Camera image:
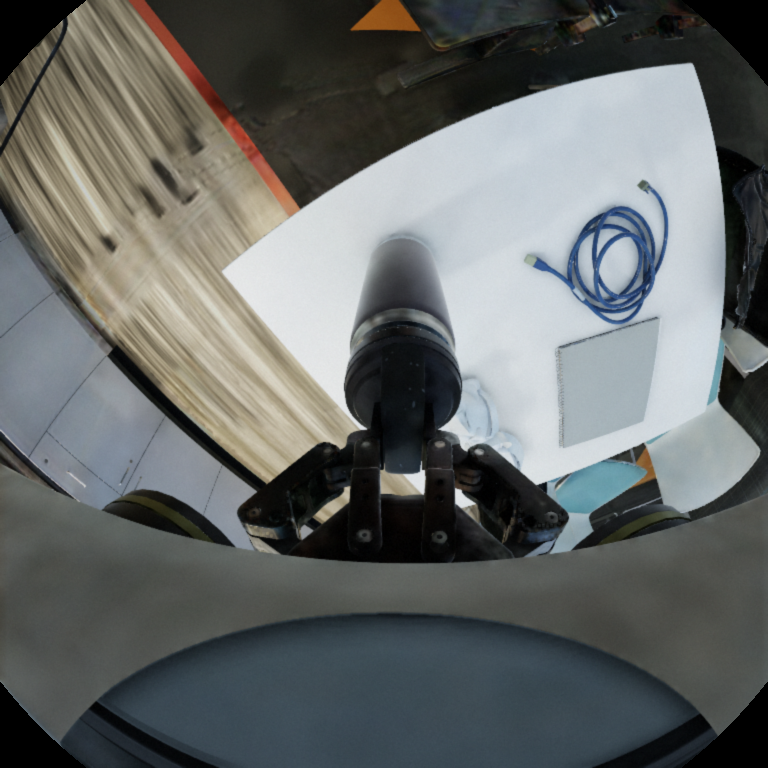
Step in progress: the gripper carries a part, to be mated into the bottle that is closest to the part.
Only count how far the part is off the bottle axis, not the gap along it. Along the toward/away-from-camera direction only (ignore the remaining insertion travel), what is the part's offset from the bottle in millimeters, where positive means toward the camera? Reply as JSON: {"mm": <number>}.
{"mm": 9.8}
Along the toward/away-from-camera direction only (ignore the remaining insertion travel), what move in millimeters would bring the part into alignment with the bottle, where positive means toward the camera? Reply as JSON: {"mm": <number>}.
{"mm": -9.8}
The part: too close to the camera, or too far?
Too close
